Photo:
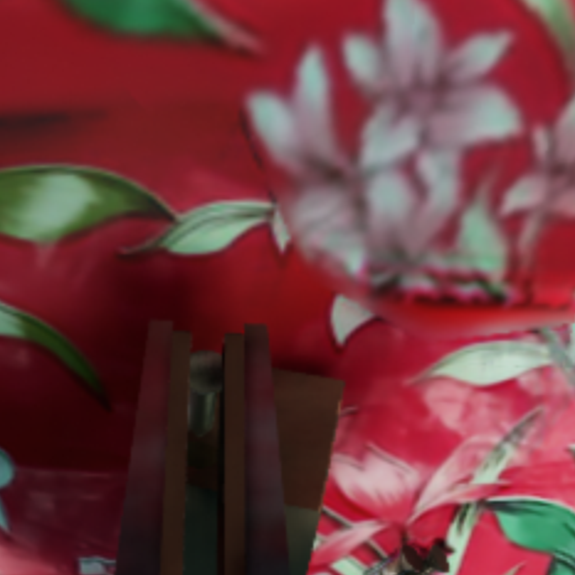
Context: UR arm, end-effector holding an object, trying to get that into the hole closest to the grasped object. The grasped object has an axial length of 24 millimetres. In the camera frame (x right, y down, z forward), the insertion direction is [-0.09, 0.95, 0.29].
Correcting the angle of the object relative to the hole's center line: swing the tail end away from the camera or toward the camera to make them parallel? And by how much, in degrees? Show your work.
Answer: If it were straight, the object would be seen about 53° from end-on
It's seen about 26° from end-on
Its tail end leans 53 - 26 = 27° toward the camera, so its leading end points away from the camera
=> Away, 27°
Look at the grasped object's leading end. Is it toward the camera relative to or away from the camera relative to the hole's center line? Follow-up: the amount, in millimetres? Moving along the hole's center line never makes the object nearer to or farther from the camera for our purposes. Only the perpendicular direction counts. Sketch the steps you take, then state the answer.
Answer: Leading end at (199, 436), hole at (198, 454)
Gap along the axis ≈ 0.5 mm
Pushed straight in, it lands at (198, 438)
Its miss has a component of 16.1 px away from the camera
Scale that way ≈ 3.32 px/mm
Offset = 16.1 / 3.32 = 4.8 mm
=> Away, 4.8 mm
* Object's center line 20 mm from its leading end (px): (204, 383)
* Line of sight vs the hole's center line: 51°
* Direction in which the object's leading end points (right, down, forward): [-0.05, 0.73, 0.68]
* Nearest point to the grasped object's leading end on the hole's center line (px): (198, 452)
